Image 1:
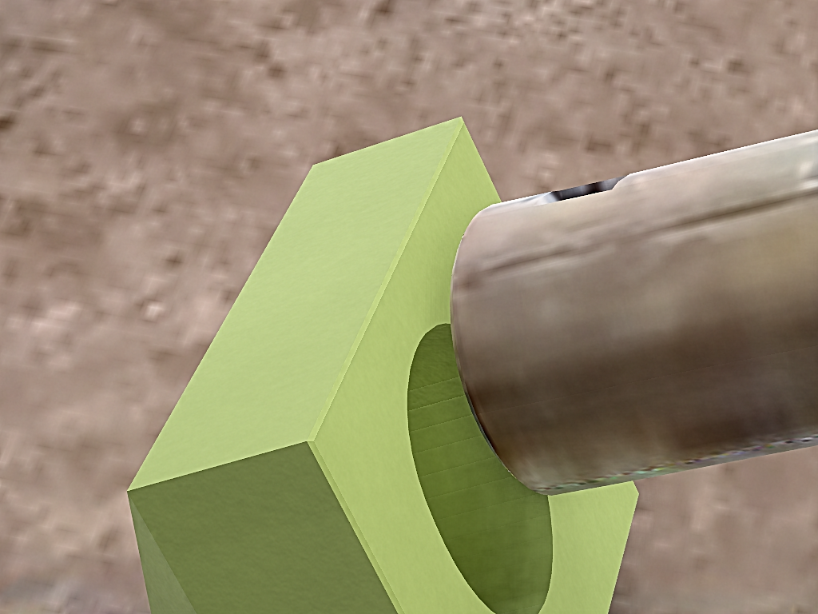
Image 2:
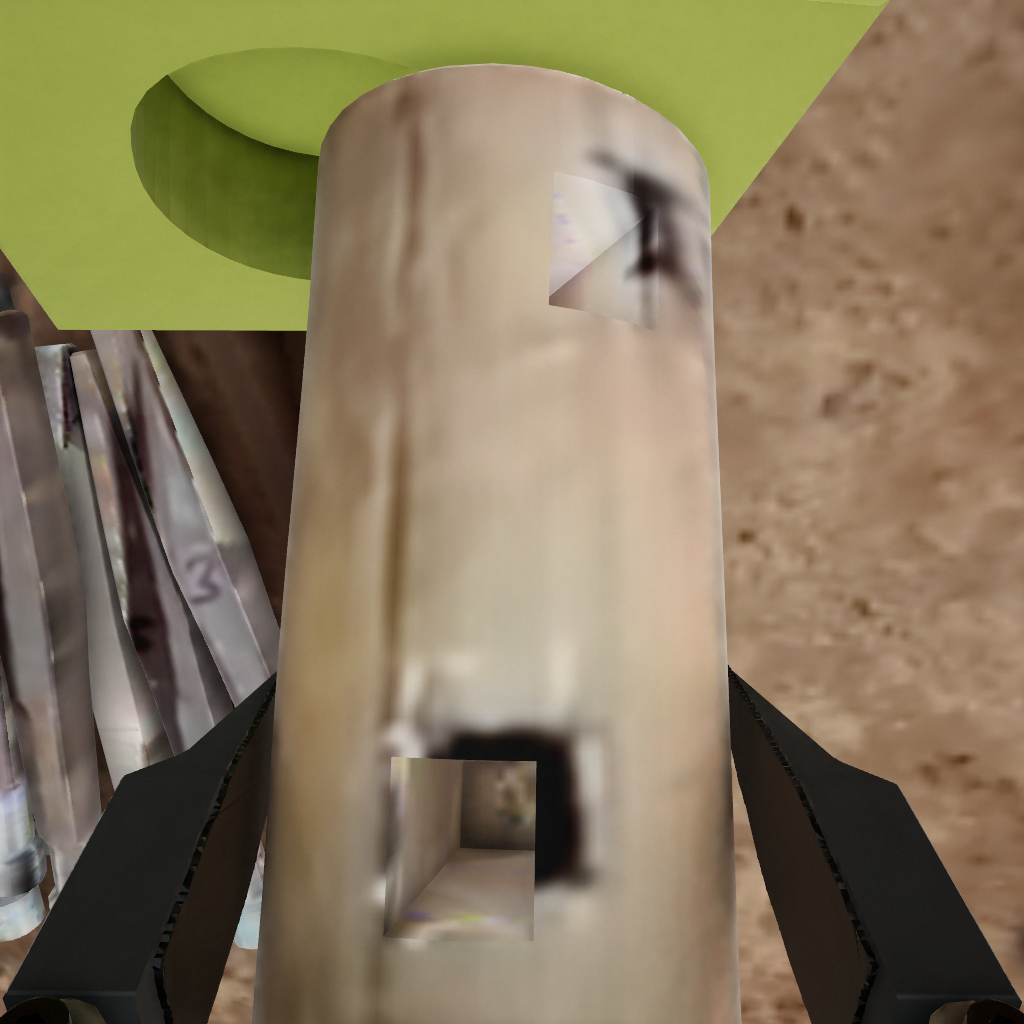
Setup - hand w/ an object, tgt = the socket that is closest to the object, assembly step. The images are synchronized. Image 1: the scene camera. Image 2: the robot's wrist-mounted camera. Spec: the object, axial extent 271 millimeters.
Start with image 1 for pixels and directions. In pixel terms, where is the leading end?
(517, 352)
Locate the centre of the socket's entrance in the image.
(483, 474)
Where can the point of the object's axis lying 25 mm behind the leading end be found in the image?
(623, 331)
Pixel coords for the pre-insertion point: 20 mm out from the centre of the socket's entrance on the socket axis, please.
(571, 451)
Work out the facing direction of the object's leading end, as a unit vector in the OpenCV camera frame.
[-0.87, 0.19, 0.46]
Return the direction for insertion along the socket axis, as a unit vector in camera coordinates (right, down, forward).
[-0.88, 0.26, 0.39]
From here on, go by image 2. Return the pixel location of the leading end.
(507, 193)
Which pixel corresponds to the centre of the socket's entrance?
(329, 189)
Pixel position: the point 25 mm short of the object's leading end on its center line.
(503, 334)
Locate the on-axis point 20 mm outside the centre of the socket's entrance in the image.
(334, 295)
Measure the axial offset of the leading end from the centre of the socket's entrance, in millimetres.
6.7
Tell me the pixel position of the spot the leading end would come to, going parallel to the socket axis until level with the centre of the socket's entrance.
(503, 157)
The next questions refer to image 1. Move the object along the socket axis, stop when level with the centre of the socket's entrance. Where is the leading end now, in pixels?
(489, 360)
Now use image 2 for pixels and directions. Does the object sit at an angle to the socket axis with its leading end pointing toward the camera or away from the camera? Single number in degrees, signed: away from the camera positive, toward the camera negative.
-1
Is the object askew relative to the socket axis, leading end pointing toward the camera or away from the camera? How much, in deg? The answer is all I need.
1 degree toward
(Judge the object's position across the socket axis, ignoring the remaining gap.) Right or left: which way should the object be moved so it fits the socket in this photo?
left
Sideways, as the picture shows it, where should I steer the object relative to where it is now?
Further left
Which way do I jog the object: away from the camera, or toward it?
away
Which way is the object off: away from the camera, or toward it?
toward
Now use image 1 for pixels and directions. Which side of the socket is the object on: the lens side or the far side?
the far side
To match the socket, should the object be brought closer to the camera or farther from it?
Closer
